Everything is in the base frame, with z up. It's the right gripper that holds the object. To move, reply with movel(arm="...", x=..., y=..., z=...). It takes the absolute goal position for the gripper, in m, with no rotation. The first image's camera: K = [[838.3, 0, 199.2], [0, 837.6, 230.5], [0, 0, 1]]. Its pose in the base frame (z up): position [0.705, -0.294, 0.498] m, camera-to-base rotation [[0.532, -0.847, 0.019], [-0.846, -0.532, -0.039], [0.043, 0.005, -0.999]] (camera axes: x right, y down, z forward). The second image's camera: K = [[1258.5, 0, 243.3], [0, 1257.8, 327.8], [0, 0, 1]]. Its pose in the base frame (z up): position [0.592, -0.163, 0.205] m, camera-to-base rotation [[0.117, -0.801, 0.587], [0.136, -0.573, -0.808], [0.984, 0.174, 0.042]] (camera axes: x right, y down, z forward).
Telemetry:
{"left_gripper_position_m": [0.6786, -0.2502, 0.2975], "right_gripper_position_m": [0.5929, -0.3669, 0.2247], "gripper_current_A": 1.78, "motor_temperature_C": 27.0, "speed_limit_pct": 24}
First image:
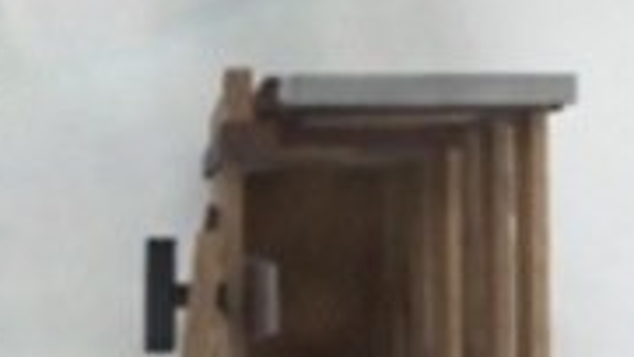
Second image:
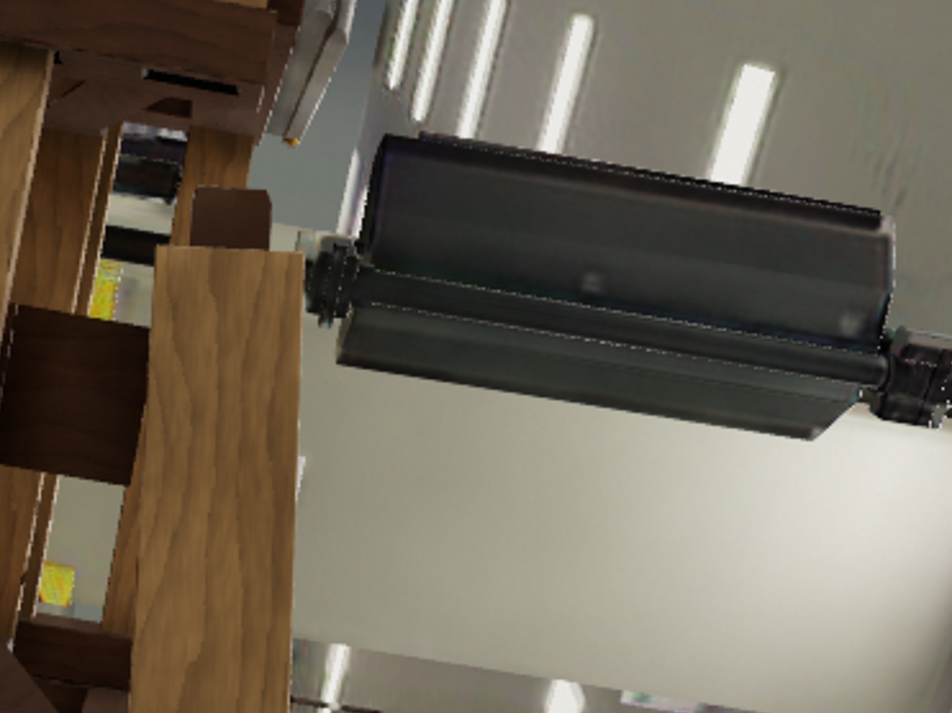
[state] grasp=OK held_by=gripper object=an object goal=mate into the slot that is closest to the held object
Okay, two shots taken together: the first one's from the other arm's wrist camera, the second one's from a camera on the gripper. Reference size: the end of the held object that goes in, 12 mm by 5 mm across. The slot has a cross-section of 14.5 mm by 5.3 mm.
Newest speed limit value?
24%
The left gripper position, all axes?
[0.6786, -0.2502, 0.2975]
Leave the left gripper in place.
movel(arm="left", x=0.6786, y=-0.2502, z=0.2975)
